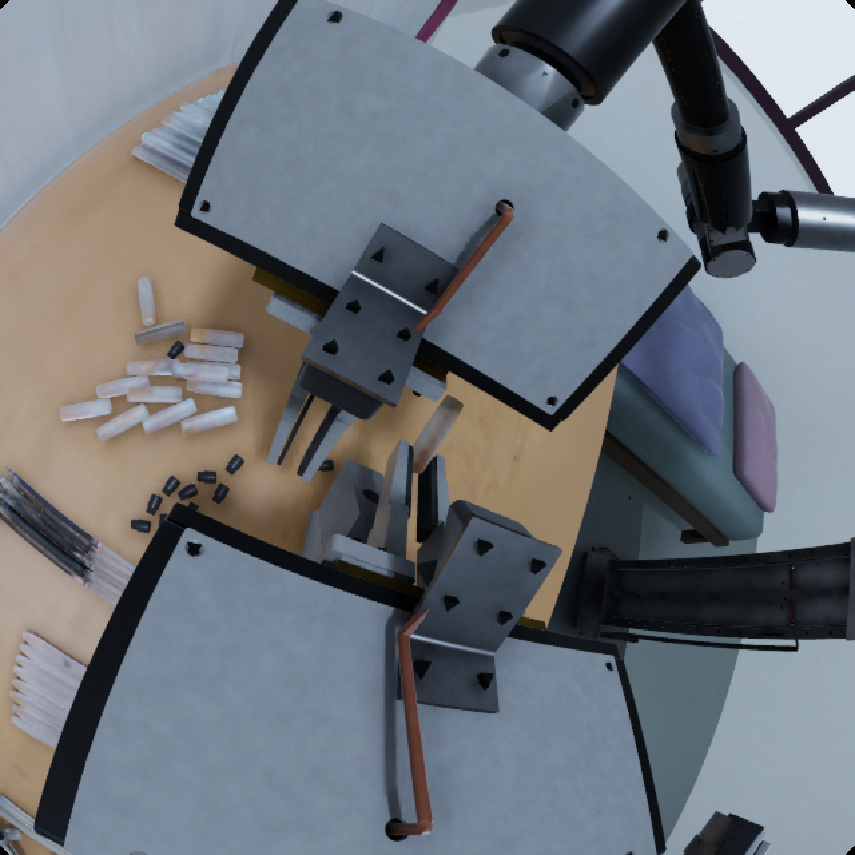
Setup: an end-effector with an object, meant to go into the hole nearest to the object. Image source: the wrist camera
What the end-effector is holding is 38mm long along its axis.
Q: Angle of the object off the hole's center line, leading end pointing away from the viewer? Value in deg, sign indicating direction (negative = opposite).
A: 7
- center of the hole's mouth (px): [373, 496]
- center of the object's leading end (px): [412, 468]
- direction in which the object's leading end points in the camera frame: [-0.51, 0.81, 0.29]
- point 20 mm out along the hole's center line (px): [394, 463]
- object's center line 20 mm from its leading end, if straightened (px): [434, 432]
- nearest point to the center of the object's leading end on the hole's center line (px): [396, 458]
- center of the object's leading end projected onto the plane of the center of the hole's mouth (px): [389, 506]
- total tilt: 7°
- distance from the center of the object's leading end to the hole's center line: 8.5 mm
